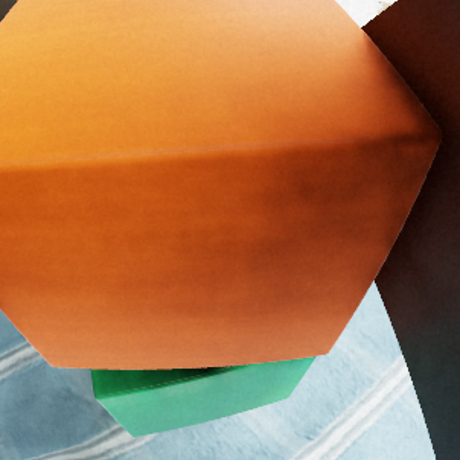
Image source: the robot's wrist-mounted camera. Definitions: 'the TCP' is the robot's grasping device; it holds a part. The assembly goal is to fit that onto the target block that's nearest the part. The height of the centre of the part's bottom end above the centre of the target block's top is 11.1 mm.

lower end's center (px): x=185, y=253
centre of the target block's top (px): x=187, y=273
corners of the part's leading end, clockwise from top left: x=83, y=175, x=282, y=161, x=330, y=355, x=50, y=368
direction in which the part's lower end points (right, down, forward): [0.10, 0.73, 0.67]
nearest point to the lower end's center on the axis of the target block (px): x=184, y=245
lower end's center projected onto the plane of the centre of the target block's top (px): x=188, y=280
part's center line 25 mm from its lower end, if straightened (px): x=176, y=164
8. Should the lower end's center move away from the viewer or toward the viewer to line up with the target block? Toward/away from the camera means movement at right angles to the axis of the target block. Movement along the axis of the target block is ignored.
away
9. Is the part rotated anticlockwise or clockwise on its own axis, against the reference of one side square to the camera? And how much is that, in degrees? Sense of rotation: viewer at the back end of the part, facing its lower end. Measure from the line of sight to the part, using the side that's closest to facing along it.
clockwise, 3°
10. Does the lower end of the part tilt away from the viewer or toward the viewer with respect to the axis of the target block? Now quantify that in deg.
0°
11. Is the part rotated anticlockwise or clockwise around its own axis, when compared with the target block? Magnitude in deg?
clockwise, 12°
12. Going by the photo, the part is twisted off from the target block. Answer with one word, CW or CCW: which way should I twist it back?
CCW
